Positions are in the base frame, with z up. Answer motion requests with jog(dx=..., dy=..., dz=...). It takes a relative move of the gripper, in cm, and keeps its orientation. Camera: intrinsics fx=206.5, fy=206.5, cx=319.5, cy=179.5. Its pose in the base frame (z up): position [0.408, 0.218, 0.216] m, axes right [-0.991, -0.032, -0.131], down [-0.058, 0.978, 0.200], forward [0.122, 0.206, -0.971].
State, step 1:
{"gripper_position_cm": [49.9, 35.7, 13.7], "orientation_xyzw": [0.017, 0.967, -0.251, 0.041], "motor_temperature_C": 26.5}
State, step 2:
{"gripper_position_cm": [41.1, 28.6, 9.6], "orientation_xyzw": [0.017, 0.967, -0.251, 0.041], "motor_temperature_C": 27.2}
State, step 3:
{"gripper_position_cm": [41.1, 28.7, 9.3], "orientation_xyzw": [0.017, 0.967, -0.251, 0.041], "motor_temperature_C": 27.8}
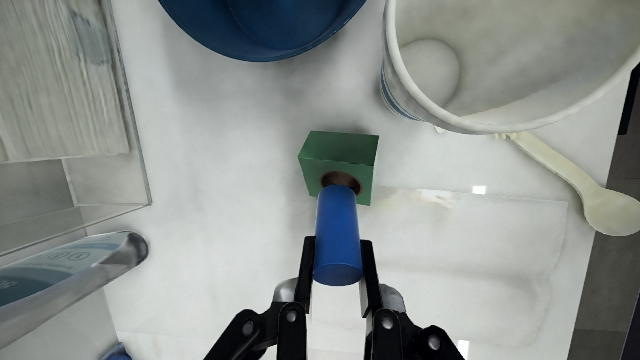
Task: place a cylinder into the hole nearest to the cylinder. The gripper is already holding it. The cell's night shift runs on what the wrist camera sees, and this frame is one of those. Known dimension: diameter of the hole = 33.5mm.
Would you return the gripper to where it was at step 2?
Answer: jog(dx=0.0, dy=-0.1, dz=0.3)
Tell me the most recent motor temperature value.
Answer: 27.8 C
